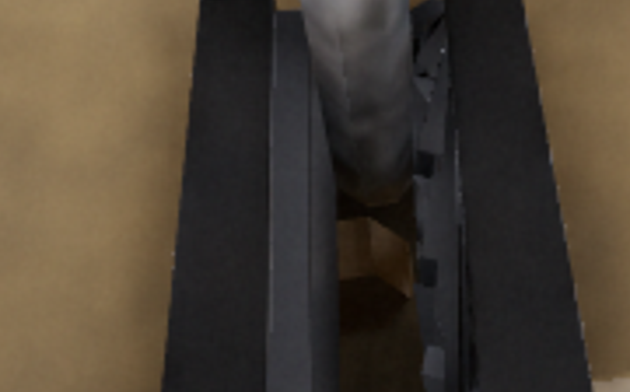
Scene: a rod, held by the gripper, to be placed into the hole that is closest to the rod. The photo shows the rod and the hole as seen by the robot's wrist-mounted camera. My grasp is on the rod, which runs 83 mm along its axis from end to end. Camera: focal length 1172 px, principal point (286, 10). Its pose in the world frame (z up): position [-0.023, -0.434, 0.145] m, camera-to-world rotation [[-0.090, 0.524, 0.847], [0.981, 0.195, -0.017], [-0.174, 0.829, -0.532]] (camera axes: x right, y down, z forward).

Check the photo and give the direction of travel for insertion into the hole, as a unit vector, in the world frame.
[0.98, 0.20, 0.00]

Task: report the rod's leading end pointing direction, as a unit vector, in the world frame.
[0.98, 0.21, 0.01]

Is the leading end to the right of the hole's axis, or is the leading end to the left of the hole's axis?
Right

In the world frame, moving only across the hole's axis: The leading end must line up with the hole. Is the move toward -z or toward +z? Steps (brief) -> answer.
Move to the right ≈ -3.6 mm, along [-0.19, 0.95, -0.25]
Move away from the viewer ≈ -8.9 mm, along [0.05, -0.25, -0.97]
z: -3.6 × -0.25 + -8.9 × -0.97 = 9.5 mm
Answer: +z

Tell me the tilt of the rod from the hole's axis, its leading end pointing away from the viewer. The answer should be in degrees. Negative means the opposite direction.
-1

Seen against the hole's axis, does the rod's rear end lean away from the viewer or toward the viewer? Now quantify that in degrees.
1° away

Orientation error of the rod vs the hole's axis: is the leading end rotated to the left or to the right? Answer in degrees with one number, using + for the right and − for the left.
1

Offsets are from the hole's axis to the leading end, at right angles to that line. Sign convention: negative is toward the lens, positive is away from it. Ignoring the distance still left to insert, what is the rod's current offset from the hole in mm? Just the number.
8.9

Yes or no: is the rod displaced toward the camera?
No

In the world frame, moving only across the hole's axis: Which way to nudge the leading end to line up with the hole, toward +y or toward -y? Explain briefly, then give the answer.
Move to the right ≈ -3.6 mm, along [-0.19, 0.95, -0.25]
Move away from the viewer ≈ -8.9 mm, along [0.05, -0.25, -0.97]
y: -3.6 × 0.95 + -8.9 × -0.25 = -1.2 mm
Answer: -y
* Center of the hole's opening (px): (353, 274)
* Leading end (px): (376, 171)
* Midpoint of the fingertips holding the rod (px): (367, 83)
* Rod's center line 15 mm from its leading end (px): (366, 98)
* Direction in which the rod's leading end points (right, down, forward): [0.12, 0.56, 0.82]
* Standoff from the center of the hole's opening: 4.5 mm
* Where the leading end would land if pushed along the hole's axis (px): (377, 190)
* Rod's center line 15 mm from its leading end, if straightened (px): (369, 100)
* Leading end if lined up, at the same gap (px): (350, 257)
